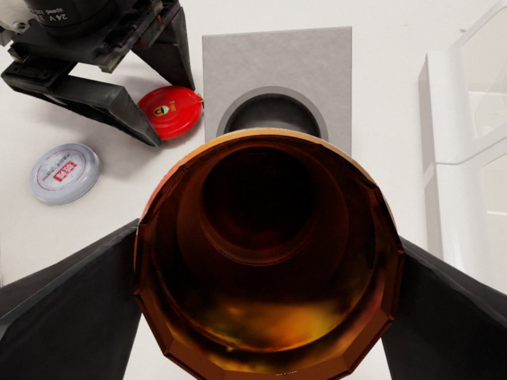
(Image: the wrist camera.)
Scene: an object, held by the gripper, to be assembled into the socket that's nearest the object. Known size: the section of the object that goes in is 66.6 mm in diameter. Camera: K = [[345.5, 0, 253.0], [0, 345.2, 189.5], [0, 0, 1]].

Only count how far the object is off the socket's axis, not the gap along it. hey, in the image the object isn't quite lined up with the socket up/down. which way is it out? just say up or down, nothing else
down
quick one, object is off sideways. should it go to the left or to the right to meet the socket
to the right
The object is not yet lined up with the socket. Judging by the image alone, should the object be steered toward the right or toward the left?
Toward the right
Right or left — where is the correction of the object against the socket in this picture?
Right
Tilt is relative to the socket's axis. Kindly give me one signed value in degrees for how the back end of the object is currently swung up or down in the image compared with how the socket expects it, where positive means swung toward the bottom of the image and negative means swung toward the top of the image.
+2°
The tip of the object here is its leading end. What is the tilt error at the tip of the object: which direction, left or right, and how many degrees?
Left, 7°
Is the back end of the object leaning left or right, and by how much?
Right, 7°
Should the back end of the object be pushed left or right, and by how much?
Left, 7°
